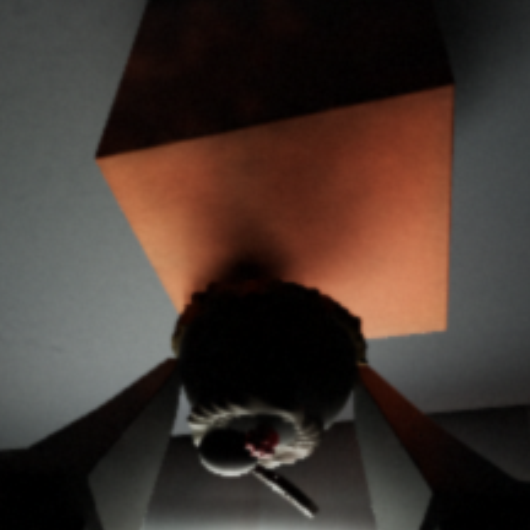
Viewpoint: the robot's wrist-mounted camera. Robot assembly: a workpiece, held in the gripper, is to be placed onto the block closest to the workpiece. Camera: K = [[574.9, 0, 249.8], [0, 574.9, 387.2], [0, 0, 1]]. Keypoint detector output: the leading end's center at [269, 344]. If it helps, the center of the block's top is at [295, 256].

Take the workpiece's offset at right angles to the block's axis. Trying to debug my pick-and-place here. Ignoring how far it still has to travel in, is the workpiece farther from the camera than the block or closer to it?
Farther
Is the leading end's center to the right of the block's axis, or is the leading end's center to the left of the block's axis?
Left
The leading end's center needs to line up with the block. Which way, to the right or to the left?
Right
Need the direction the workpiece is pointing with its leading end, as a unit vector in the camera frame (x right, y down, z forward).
[0.08, -0.83, 0.56]
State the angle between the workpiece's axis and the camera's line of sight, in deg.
52°
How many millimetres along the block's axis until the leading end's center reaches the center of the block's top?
27 mm
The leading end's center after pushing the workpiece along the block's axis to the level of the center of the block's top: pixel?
[273, 286]
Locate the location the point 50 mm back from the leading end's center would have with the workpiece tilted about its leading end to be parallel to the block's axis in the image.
[262, 481]
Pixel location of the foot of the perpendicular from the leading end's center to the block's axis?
[293, 316]
